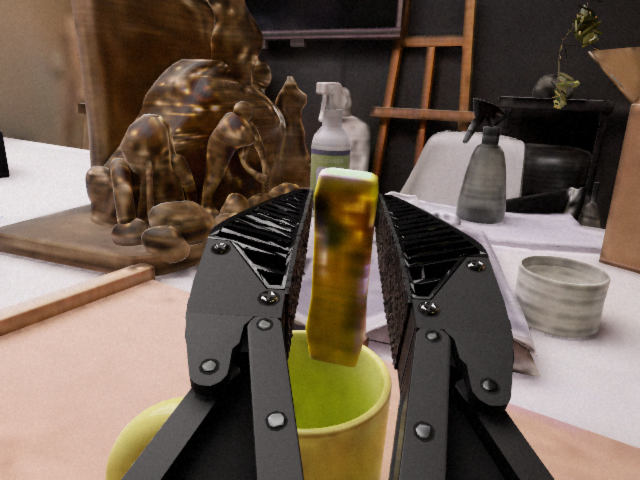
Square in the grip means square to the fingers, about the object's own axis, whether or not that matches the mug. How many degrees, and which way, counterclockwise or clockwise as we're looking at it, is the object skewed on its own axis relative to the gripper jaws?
11 degrees clockwise
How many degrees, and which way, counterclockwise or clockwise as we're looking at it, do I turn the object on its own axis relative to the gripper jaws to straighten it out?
11 degrees counterclockwise
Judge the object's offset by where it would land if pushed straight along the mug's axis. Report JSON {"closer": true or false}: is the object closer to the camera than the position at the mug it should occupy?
{"closer": false}
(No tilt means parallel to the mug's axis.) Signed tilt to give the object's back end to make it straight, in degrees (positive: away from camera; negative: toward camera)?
+12°
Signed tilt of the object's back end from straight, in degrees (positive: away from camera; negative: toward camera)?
-12°
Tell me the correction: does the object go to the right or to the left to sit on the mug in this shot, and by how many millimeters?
To the left, 13.3 millimeters
